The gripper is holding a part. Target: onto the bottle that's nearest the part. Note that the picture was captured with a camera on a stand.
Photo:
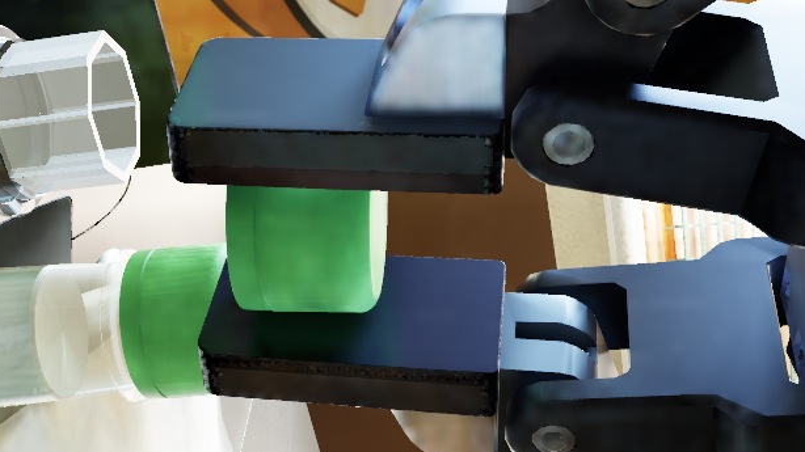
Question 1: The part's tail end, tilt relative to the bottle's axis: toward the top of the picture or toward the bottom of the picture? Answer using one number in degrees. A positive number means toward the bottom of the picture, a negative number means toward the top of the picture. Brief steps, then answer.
Leading end at [246, 208]
10 mm back along its center line: [323, 210]
If it were straight, that would be at [322, 200]
The difference has a component of 10.2 px toward the bottom of the picture
At about 7.9 px/mm, that's 10.2 / 7.9 = 1.3 mm
Its tail end leans asin(1.3 / 10) = 7° that way, so its leading end points toward the top of the picture
Answer: 7

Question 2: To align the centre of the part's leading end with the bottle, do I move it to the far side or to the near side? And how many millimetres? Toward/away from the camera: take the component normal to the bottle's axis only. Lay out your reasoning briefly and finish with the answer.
Leading end at [246, 208], bottle at [115, 107]
Gap along the axis ≈ 17.5 mm
Pushed straight on, it lands at [118, 223]
Its miss has a component of 11.4 px to the near side
Scale that way ≈ 2.66 px/mm
Offset = 11.4 / 2.66 = 4.3 mm
Answer: Far side, 4.3 mm

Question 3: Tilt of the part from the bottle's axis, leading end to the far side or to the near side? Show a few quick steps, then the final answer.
If it were straight, the part would be seen about 75° from end-on
It's seen about 79° from end-on
Its tail end leans 79 - 75 = 4° to the far side, so its leading end points to the near side
Answer: Near side
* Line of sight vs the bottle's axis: 70°
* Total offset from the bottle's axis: 15.9 mm
